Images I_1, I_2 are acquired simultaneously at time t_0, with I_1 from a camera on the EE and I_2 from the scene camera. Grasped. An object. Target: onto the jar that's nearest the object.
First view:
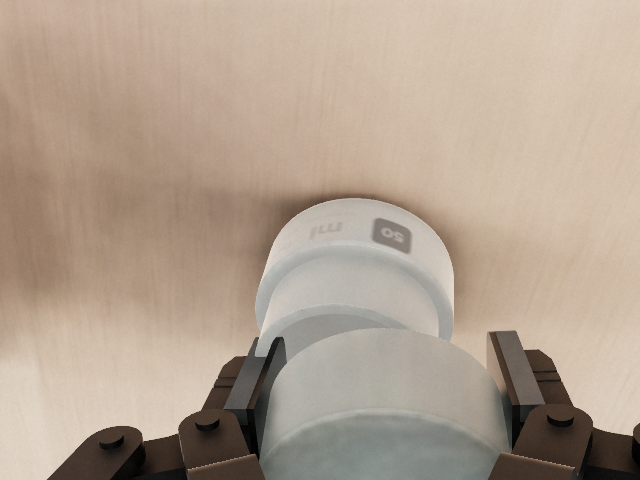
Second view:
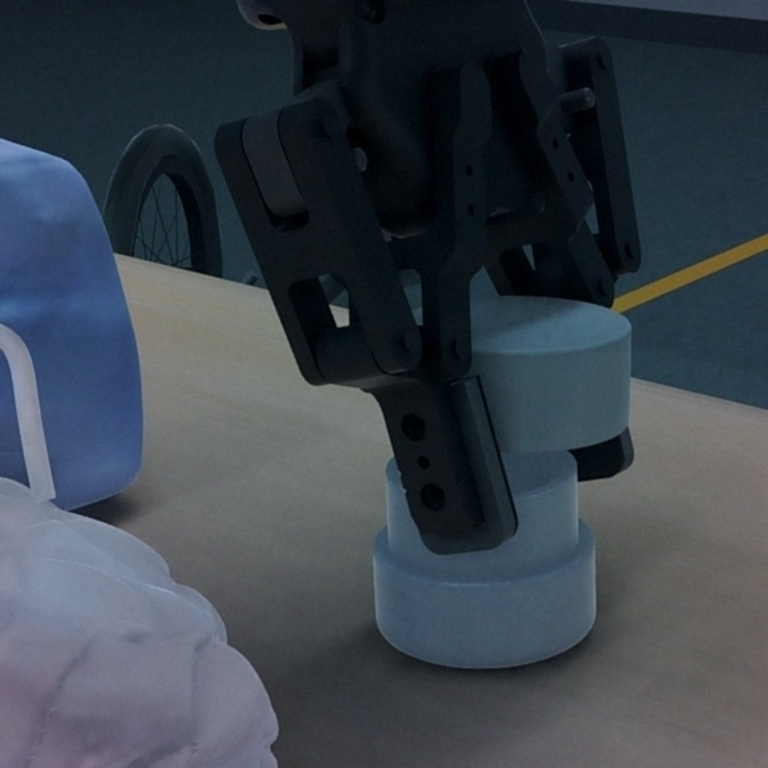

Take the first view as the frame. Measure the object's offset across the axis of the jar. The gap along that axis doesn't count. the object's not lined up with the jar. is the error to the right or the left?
to the right
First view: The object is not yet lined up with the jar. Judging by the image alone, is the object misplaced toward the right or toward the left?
Toward the right
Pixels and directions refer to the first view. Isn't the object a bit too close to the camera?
No
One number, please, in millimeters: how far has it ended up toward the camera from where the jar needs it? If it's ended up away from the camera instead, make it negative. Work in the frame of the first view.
-1.7 mm
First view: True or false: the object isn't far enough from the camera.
False
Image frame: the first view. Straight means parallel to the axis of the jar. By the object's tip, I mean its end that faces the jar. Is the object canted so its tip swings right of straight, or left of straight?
Left
